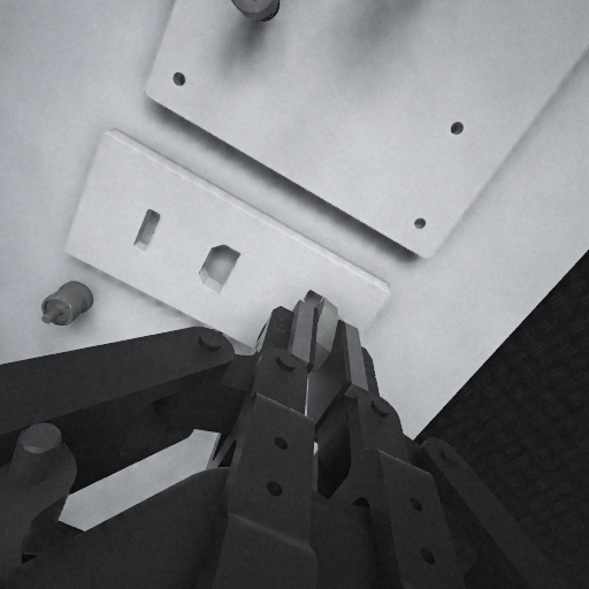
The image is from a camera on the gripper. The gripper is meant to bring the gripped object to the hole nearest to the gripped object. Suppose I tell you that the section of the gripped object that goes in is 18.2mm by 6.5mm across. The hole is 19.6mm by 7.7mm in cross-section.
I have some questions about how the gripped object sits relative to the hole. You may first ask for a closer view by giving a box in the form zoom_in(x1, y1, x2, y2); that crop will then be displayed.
zoom_in(260, 260, 380, 380)
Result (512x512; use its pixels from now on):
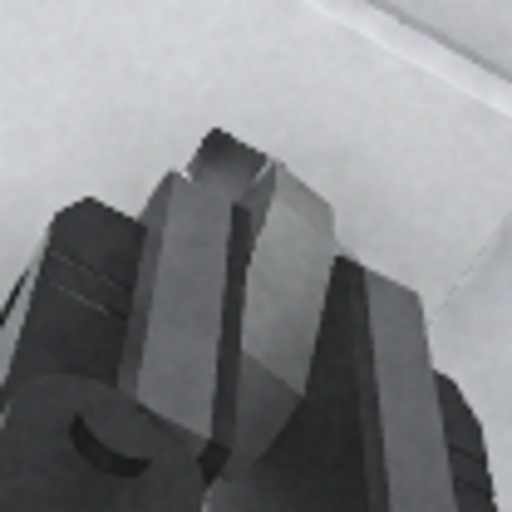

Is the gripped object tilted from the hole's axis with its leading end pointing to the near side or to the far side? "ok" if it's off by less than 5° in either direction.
ok

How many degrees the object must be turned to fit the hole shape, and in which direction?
10° counterclockwise

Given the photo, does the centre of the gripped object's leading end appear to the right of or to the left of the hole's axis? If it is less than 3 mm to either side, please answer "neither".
right

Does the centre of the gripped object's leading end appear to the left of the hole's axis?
no

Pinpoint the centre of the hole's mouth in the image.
(194, 233)

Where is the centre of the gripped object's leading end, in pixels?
(235, 255)

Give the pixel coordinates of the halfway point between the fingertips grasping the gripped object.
(228, 366)

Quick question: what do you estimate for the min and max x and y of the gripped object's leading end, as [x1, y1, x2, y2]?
[139, 160, 333, 345]

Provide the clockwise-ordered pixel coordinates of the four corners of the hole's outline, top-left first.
(212, 126), (288, 168), (177, 335), (104, 296)

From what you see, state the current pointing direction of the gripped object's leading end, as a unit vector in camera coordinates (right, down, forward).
[0.07, -0.40, 0.92]

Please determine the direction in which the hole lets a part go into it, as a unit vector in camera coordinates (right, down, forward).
[0.07, -0.40, 0.91]

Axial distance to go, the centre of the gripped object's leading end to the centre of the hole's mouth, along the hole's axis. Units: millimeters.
3.9 mm

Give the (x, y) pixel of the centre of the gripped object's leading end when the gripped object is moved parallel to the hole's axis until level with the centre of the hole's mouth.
(236, 235)

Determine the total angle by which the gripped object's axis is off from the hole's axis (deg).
1
